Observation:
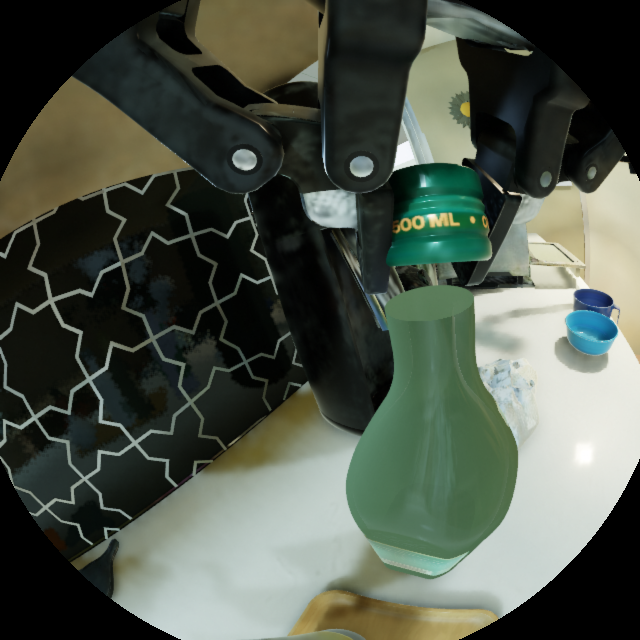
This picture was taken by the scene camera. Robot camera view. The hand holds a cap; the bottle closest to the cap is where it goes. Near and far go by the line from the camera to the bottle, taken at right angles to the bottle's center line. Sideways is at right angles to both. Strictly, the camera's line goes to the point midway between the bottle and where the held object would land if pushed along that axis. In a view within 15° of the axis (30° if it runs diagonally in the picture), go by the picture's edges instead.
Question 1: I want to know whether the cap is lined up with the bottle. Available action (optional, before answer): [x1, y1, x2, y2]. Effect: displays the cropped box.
[300, 140, 520, 360]
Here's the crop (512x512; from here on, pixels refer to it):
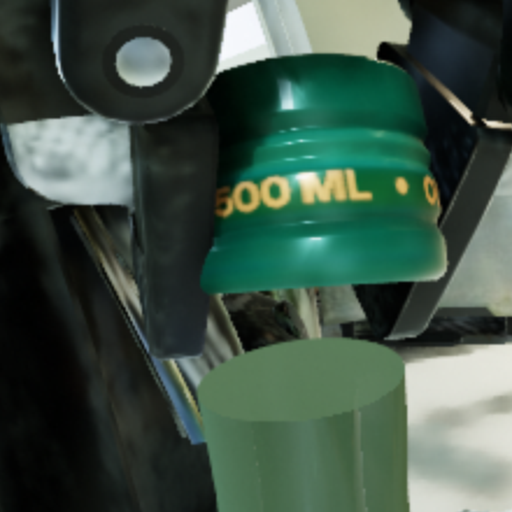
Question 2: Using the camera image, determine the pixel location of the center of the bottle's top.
[300, 373]
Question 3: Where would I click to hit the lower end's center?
[321, 285]
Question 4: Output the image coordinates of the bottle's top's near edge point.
[301, 421]
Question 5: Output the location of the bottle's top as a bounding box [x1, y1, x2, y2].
[196, 337, 405, 422]
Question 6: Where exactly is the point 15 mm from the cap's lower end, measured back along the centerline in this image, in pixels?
[304, 161]
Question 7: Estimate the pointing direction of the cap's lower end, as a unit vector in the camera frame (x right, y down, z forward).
[0.14, 0.97, 0.19]
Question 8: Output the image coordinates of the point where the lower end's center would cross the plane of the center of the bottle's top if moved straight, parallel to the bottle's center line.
[331, 354]
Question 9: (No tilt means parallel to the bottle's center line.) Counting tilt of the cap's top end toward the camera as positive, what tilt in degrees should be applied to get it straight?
12.2°
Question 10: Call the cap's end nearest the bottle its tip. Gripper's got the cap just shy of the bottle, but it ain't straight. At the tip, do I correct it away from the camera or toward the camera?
Away
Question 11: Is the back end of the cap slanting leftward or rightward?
It slants rightward.
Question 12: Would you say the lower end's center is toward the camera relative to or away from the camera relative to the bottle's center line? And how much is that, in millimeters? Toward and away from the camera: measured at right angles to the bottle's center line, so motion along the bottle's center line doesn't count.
Away, 4.9 mm
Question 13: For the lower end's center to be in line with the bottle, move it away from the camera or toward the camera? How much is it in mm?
Toward, 4.9 mm
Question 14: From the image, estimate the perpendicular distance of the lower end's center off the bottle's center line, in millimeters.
6.5 mm
